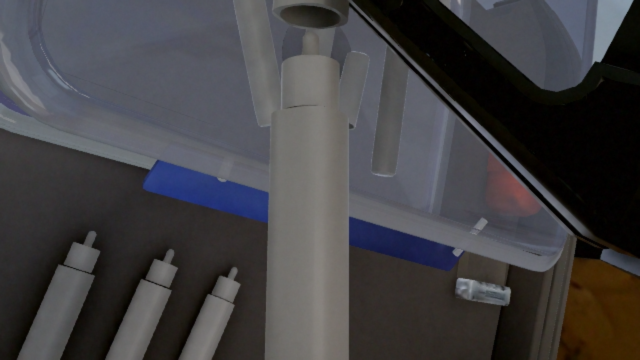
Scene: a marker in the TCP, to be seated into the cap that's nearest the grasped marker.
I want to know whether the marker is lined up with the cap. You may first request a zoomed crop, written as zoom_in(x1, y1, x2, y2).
zoom_in(160, 0, 500, 340)
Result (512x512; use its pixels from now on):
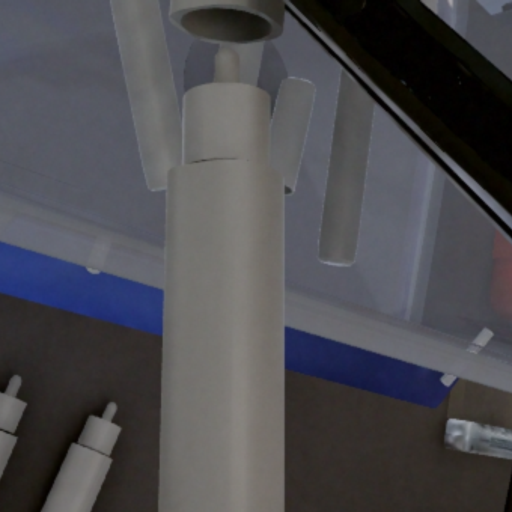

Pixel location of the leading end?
(227, 48)

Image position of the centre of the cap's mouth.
(226, 25)

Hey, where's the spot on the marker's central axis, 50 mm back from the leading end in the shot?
(222, 478)

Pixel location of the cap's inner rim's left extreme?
(179, 21)

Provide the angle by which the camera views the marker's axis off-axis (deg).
66 degrees

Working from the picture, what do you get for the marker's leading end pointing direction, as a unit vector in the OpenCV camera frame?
[0.01, -0.99, 0.16]

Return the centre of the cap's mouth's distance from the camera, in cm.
10.5 cm

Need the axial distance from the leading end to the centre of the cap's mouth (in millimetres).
2.9 mm

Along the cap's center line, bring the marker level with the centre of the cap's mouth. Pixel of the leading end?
(229, 25)

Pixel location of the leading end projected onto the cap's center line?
(224, 49)

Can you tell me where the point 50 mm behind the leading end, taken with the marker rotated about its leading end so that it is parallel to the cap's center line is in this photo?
(194, 472)

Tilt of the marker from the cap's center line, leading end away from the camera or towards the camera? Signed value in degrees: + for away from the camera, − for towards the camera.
6

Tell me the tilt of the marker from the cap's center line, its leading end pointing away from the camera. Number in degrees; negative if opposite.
6

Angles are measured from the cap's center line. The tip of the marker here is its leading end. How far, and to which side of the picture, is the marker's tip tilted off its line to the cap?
4° to the left
